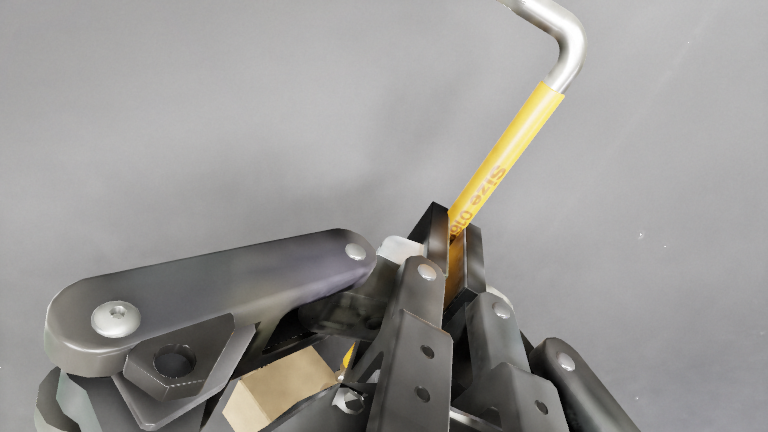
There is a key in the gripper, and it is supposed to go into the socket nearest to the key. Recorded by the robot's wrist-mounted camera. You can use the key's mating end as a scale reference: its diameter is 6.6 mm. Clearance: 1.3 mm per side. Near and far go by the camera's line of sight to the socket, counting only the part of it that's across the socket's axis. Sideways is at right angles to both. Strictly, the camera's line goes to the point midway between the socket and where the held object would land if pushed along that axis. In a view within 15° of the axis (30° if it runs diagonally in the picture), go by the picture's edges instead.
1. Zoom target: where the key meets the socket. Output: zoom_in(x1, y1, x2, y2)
zoom_in(290, 332, 390, 432)
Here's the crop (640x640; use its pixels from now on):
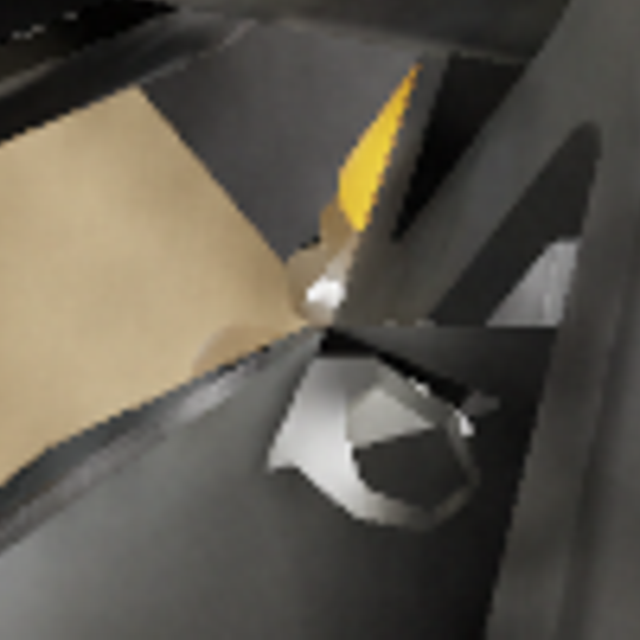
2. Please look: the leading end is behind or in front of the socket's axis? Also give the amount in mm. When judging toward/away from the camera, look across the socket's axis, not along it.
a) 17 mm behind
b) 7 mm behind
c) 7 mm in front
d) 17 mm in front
b
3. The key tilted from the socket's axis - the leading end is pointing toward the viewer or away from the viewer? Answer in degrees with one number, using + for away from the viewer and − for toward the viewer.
0
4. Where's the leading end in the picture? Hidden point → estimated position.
(319, 299)
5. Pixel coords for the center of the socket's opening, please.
(258, 388)
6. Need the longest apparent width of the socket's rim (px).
143 px
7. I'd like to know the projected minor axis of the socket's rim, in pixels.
117 px
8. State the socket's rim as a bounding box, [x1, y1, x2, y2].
[192, 323, 323, 454]
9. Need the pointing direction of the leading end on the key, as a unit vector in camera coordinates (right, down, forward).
[-0.46, 0.74, 0.50]
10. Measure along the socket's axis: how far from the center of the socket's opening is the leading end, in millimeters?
2 mm
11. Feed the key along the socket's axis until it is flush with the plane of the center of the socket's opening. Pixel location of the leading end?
(306, 318)
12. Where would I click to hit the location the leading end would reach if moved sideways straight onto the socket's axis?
(272, 369)
